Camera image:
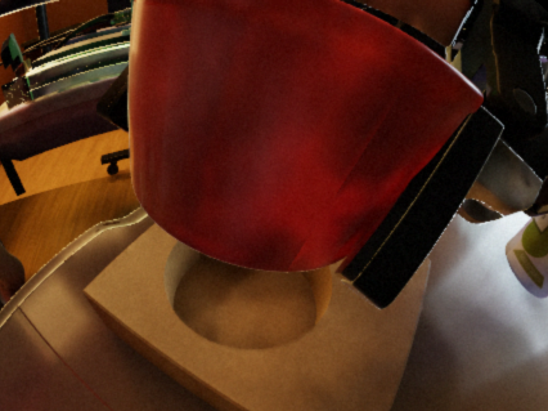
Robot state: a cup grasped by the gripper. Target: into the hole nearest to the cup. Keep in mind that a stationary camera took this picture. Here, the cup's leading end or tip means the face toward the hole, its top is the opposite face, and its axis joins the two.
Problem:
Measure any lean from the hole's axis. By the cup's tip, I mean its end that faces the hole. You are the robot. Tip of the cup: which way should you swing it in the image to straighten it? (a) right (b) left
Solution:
a
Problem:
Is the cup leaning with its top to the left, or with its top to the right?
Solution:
Top to the right
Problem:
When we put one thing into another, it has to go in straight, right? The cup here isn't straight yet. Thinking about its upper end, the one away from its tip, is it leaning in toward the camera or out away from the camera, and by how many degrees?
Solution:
In toward the camera, 3 degrees.
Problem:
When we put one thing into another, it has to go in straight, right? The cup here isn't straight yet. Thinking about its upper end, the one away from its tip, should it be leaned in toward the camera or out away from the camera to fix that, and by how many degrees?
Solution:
Out away from the camera, 3 degrees.
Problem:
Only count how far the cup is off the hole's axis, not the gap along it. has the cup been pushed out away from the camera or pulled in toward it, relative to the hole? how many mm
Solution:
pulled in toward the camera, 3.5 mm
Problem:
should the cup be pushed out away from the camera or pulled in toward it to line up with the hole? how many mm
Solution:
pushed out away from the camera, 3.5 mm
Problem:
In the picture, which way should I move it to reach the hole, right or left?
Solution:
right
